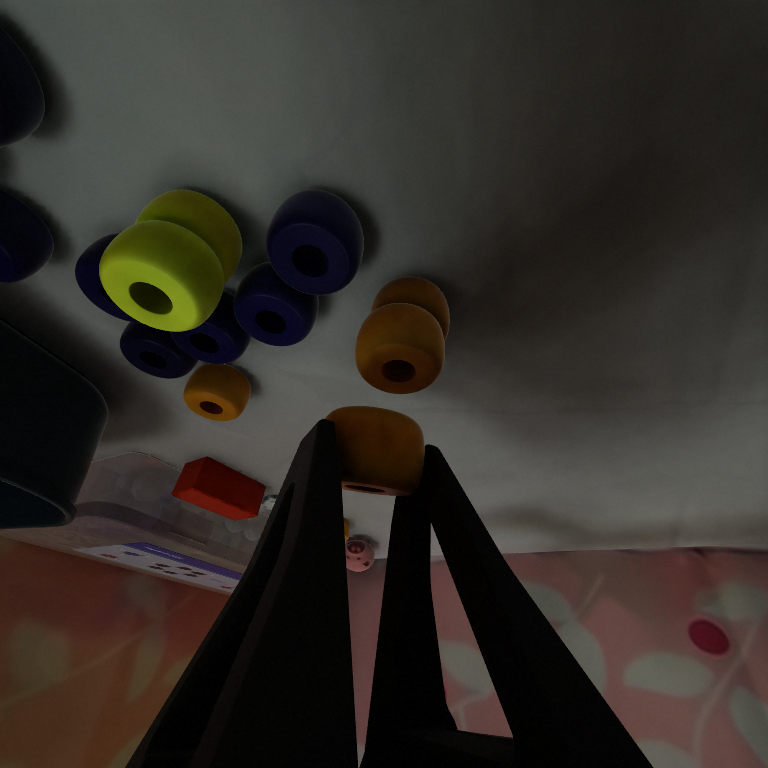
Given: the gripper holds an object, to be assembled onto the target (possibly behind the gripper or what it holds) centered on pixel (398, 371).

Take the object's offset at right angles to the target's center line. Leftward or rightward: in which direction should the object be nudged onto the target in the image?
Rightward
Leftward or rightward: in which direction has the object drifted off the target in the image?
Leftward
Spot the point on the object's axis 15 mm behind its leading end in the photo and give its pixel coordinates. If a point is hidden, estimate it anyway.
(366, 475)
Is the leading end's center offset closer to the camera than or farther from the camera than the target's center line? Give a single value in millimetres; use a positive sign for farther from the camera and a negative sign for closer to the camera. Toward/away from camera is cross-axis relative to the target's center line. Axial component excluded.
-0.5
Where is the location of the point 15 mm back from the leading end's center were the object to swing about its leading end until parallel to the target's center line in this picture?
(369, 470)
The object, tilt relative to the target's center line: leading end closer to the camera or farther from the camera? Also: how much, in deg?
Closer, 17 degrees
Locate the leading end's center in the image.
(374, 419)
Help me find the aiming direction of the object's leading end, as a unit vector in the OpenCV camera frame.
[0.13, -0.92, 0.38]
